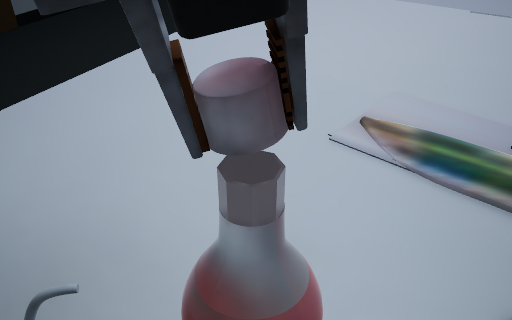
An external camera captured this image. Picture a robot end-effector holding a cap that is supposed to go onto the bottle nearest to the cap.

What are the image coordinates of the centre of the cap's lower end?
(246, 129)

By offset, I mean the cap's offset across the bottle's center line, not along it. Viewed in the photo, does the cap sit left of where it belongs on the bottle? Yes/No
Yes

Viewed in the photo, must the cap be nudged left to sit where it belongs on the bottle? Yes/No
No

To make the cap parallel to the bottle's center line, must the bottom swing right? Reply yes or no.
no

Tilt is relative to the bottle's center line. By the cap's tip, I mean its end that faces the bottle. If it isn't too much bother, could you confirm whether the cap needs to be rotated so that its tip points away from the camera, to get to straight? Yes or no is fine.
No

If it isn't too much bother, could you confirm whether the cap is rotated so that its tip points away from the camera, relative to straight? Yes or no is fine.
Yes

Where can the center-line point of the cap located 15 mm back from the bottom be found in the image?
(238, 94)

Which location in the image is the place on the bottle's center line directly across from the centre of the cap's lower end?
(251, 147)

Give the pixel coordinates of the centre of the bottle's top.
(251, 166)

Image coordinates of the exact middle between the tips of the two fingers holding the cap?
(246, 129)

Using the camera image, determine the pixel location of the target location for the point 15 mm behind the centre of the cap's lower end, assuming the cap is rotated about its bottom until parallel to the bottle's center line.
(245, 92)

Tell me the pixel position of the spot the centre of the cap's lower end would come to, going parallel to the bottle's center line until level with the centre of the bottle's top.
(246, 149)

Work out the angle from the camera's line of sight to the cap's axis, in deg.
58°

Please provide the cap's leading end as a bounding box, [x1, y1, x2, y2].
[204, 107, 288, 155]

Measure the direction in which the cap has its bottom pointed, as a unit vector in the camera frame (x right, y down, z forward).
[0.19, 0.79, 0.58]

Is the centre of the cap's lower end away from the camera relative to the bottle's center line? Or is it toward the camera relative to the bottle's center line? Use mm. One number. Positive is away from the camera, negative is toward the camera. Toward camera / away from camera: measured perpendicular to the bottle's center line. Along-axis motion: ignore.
12

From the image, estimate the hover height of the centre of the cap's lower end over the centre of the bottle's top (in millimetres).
8 mm
